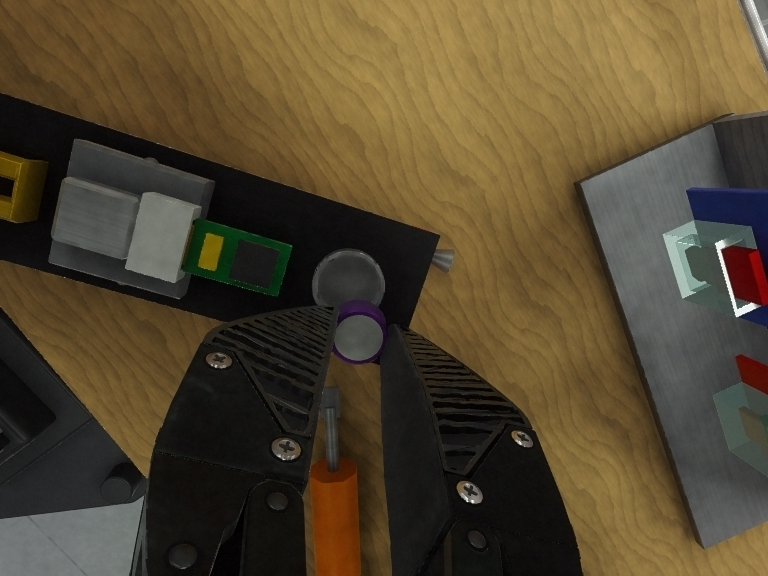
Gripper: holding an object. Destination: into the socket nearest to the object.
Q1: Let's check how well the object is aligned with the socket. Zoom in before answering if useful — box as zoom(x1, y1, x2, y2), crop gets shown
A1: zoom(240, 170, 480, 410)
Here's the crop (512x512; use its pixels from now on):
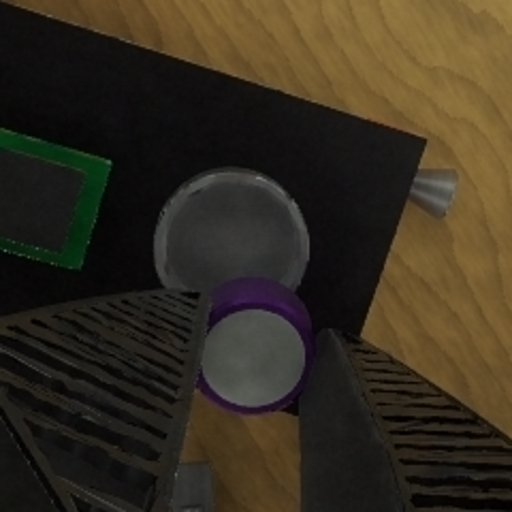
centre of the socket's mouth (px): [231, 249]
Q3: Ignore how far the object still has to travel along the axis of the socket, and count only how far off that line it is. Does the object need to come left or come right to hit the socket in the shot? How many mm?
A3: Left, 3 mm
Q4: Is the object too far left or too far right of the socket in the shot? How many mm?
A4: Right, 3 mm
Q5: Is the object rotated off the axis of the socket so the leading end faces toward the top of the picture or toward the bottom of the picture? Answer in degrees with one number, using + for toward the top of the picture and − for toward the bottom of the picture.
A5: 5
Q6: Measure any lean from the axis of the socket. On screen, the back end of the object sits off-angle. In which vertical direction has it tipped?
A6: Down
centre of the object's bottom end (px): [251, 332]
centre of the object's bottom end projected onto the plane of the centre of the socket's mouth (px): [250, 329]
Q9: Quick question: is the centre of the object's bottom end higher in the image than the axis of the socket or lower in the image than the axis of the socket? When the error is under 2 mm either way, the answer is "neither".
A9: lower
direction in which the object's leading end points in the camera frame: [-0.08, -0.29, 0.95]
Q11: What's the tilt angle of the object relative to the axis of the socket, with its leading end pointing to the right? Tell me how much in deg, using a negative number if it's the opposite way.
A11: 1
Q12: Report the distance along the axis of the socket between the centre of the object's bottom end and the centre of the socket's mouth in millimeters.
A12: Unclear from nearly end-on: probably 0 to 4 mm. A look from the side would help.
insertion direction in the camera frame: [-0.10, -0.21, 0.97]
